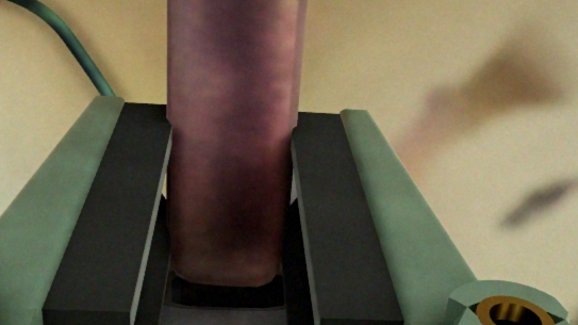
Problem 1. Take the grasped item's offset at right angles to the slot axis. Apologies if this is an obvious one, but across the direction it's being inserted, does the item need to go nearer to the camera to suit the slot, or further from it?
nearer
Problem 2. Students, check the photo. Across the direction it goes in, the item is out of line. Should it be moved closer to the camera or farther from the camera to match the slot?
Closer
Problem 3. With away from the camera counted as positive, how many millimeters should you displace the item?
-2.6 mm
